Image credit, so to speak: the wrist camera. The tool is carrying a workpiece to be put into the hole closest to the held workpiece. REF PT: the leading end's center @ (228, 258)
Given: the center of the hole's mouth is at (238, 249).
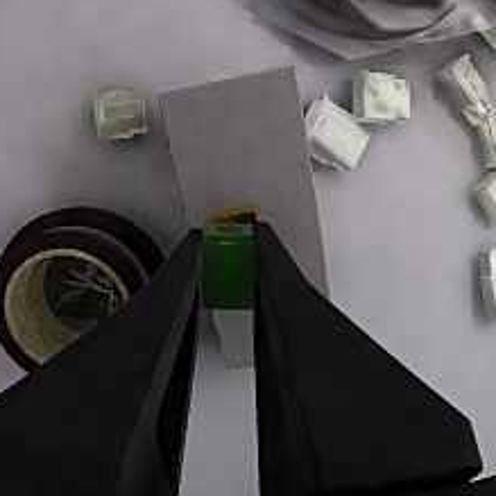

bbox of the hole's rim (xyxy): [209, 211, 271, 284]
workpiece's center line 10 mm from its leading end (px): (227, 277)
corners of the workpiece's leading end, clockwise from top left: (201, 222), (255, 222), (253, 291), (202, 290)
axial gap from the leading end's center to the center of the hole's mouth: 9.4 mm
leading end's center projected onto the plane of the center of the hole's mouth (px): (226, 242)
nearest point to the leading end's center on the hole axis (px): (241, 265)
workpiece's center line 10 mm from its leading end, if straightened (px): (229, 277)

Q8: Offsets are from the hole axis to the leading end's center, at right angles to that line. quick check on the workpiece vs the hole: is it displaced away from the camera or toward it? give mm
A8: toward the camera, 2.6 mm

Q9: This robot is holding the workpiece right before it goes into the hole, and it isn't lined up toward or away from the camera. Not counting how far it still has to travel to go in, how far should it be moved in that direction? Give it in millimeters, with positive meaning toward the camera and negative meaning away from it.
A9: -2.6 mm

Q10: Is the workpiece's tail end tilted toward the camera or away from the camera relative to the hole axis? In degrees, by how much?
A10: toward, 1°

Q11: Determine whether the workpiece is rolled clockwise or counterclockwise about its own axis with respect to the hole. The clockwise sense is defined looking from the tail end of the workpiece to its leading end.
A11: clockwise

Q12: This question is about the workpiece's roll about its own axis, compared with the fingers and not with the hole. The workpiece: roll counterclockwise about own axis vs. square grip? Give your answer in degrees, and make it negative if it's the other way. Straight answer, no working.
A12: 1
